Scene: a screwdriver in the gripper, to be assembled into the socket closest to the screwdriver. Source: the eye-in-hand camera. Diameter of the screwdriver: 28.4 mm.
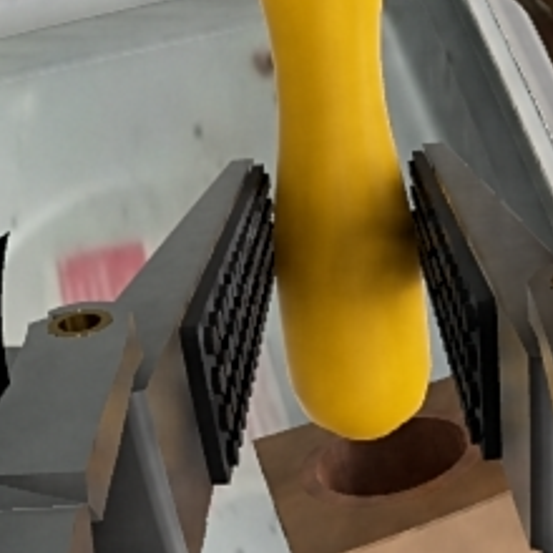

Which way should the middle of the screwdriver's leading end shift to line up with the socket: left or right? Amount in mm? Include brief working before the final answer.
Leading end at (366, 418), socket at (391, 454)
Gap along the axis ≈ 11.0 mm
Pushed straight in, it lands at (378, 461)
Its miss has a component of 14.4 px left
Scale that way ≈ 4.68 px/mm
Offset = 14.4 / 4.68 = 3.1 mm
Final answer: right, 3.1 mm

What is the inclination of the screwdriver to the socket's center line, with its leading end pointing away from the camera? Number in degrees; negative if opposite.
15

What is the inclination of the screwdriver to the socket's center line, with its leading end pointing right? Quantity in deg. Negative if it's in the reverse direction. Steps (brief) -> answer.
Leading end at (366, 418)
50 mm back along its center line: (338, 204)
If it were straight, that would be at (305, 189)
The difference has a component of 28.2 px right
At about 5.36 px/mm, that's 28.2 / 5.36 = 5.3 mm
Its rear end leans asin(5.3 / 50) = 6° that way, so its leading end points left
Final answer: -6

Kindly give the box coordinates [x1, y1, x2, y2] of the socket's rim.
[316, 417, 467, 496]

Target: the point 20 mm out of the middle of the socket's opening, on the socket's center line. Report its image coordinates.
(368, 373)

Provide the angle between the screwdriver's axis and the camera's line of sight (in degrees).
49°

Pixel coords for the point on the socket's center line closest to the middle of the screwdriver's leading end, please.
(379, 410)
